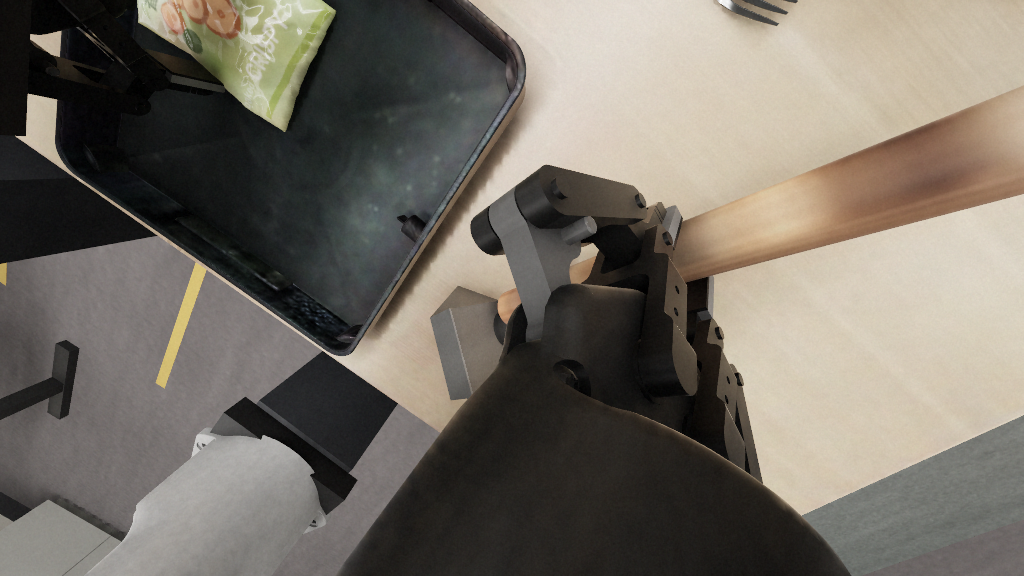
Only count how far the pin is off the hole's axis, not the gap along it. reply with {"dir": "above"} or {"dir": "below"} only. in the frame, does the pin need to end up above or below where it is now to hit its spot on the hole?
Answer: {"dir": "below"}
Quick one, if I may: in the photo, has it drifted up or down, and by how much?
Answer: Up, 13 mm
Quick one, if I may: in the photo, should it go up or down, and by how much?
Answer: Down, 13 mm
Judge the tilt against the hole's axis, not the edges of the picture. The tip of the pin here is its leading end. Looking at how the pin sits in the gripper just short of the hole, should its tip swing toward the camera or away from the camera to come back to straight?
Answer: Its tip should swing 4° toward the camera.
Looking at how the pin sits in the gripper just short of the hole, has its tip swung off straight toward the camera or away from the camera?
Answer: Its tip has swung 4° away from the camera.
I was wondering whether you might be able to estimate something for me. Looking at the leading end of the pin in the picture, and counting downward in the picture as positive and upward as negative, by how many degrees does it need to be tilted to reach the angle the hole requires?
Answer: +2°
